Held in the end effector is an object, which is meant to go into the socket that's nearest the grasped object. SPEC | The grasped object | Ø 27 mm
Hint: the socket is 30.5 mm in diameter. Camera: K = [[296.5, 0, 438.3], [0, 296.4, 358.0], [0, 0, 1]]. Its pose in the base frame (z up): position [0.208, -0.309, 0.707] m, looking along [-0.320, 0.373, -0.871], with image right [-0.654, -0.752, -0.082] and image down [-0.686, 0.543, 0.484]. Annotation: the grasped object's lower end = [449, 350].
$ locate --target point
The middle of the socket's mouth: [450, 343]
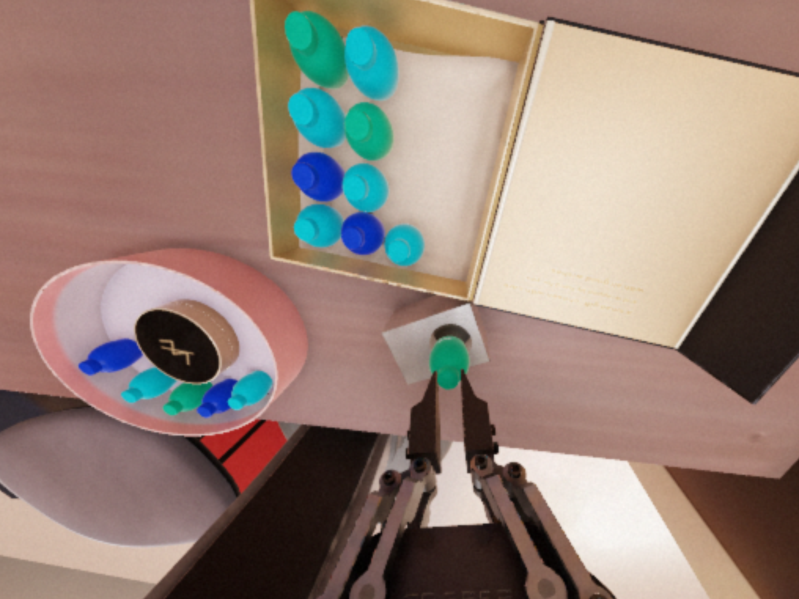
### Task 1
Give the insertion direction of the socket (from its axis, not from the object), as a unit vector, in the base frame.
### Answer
[0.00, 0.00, -1.00]
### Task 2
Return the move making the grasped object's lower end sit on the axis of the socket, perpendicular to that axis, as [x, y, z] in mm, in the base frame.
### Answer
[2.9, -2.9, 0.0]
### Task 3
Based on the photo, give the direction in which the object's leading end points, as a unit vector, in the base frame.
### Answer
[0.00, 0.03, -1.00]
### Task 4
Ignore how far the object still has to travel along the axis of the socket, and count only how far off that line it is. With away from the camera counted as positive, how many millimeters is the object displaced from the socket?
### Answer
4.1 mm
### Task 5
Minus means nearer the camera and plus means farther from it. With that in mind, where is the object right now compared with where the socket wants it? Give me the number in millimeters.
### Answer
+4.1 mm
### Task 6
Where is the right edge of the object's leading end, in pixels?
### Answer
[466, 351]
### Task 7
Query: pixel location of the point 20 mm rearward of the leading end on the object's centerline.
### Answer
[449, 363]
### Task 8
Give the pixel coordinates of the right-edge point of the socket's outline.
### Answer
[471, 346]
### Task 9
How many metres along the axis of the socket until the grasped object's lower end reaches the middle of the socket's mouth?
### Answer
Can't tell exactly from this far: probably 0.0000 to 0.0080 m. A closer look would help.
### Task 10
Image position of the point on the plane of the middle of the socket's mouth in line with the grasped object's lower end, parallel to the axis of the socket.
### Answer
[450, 348]
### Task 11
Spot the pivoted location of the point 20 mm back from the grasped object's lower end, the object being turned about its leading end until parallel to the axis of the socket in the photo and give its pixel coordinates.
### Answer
[448, 364]
